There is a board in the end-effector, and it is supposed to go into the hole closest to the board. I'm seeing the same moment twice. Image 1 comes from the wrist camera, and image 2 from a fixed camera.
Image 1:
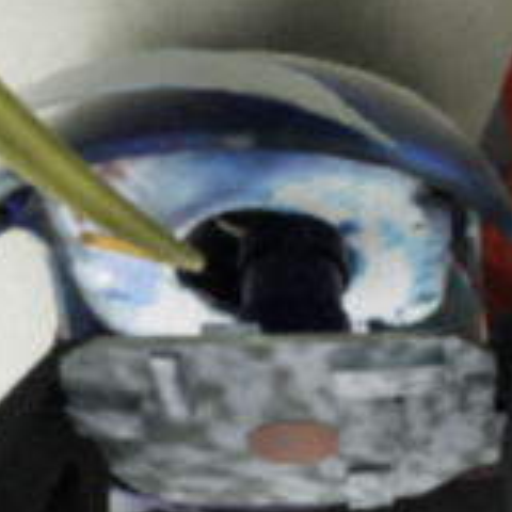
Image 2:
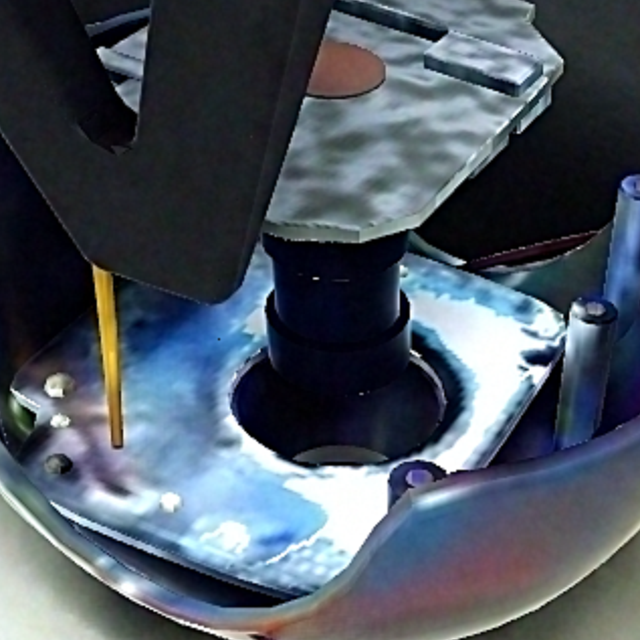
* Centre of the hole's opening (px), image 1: (255,266)
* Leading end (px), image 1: (293,250)
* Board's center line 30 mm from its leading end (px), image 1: (292,419)
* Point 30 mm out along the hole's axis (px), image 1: (249,434)
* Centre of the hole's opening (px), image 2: (339,394)
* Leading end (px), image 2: (340,354)
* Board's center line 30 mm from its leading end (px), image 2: (330,103)
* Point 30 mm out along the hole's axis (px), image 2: (333,140)
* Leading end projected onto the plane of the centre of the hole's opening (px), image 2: (340,356)
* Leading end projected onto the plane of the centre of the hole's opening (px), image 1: (293,248)
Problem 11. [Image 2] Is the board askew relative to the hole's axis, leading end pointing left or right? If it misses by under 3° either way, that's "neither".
neither
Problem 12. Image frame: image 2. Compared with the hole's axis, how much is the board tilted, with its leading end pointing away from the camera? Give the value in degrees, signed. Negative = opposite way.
1
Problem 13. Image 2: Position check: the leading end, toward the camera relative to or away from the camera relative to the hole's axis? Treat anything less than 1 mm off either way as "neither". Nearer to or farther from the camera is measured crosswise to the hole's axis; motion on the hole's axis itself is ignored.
Away
